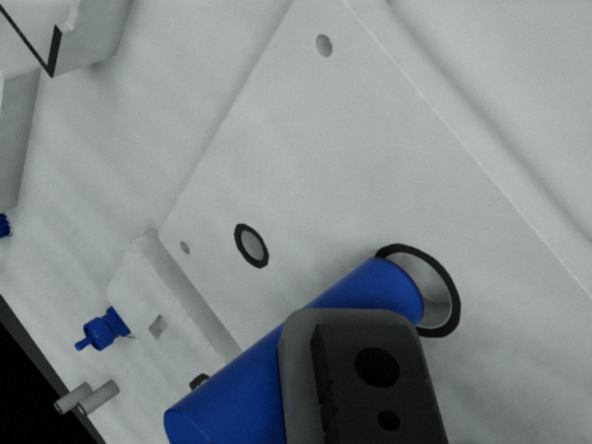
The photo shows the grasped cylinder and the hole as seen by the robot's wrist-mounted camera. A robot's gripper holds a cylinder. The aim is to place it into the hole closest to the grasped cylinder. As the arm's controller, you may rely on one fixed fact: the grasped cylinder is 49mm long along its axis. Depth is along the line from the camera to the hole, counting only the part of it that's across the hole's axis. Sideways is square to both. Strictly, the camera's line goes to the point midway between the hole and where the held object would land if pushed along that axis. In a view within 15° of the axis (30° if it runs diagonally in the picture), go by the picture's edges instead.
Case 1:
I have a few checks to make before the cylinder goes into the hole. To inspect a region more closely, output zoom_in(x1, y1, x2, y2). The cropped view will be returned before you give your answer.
zoom_in(150, 84, 510, 444)
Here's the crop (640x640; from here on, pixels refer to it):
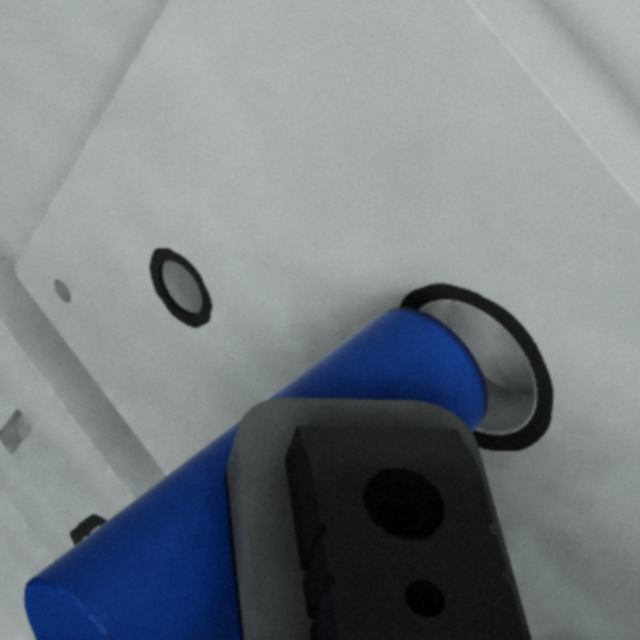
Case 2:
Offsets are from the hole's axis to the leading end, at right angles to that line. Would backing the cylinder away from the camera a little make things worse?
No
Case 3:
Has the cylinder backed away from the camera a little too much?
No
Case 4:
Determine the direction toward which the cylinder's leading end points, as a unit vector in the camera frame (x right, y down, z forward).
[0.68, -0.44, 0.59]
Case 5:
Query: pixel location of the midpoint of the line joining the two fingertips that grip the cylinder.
(328, 554)
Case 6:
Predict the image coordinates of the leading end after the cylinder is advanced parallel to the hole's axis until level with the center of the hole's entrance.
(461, 342)
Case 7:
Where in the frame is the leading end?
(428, 370)
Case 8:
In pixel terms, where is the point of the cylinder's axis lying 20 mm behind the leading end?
(307, 471)
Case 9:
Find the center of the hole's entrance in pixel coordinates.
(469, 368)
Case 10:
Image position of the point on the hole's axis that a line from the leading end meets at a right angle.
(437, 397)
